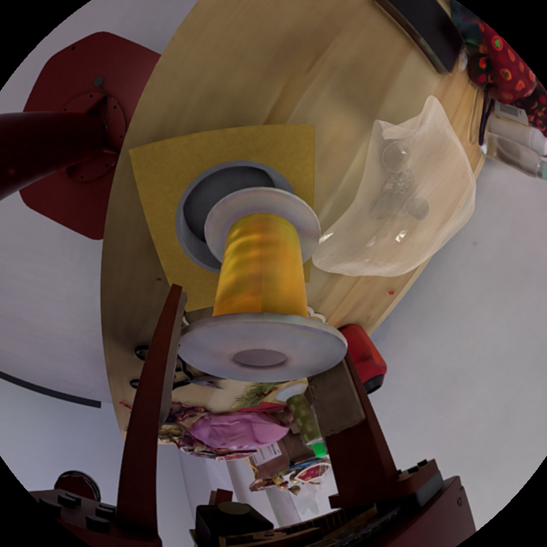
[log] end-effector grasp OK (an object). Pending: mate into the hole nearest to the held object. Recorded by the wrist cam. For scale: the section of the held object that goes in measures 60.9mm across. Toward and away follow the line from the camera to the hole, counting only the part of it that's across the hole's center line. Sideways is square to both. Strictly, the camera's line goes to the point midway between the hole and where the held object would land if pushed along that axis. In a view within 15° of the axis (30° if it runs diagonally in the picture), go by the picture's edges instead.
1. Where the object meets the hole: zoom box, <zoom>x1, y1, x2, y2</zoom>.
<zoom>100, 150, 420, 470</zoom>
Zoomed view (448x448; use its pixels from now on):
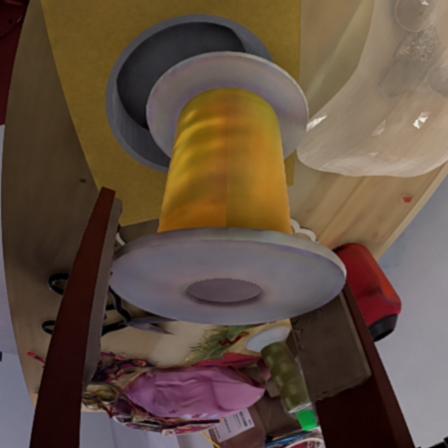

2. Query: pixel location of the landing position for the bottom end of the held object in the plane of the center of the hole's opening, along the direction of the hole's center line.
(217, 104)

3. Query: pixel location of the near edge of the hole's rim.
(156, 31)

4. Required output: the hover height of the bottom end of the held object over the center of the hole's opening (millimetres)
15.4

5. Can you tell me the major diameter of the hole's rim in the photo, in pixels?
162

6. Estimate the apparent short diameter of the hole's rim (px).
143

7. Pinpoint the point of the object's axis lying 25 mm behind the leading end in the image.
(224, 171)

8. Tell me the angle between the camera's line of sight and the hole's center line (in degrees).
25

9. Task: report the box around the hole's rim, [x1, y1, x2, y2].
[112, 21, 271, 169]

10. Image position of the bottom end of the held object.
(227, 121)

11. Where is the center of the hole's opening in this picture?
(195, 102)

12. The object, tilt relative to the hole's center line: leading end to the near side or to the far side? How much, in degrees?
6 degrees to the near side

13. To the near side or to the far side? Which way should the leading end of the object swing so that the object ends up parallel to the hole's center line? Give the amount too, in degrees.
6 degrees to the far side

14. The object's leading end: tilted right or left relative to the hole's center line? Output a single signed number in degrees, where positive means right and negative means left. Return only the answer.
21

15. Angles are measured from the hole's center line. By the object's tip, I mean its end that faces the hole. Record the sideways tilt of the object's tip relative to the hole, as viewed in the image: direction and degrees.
Right, 21°

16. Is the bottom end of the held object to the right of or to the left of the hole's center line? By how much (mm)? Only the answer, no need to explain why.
7.5 mm right

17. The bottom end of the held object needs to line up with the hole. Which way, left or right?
Left

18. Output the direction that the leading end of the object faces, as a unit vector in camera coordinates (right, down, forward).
[-0.01, -0.76, 0.65]

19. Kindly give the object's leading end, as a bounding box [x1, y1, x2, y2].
[147, 49, 307, 172]

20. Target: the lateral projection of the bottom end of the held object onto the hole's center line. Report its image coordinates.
(202, 118)

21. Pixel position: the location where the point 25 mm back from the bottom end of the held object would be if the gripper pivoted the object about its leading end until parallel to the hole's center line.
(248, 156)

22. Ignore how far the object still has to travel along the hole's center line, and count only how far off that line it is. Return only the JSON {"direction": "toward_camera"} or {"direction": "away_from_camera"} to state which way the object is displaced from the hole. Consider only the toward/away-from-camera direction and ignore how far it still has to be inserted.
{"direction": "away_from_camera"}

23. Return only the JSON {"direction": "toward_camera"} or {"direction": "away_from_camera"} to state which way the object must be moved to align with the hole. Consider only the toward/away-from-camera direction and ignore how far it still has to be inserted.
{"direction": "toward_camera"}

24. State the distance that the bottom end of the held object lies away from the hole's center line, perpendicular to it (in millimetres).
9.6
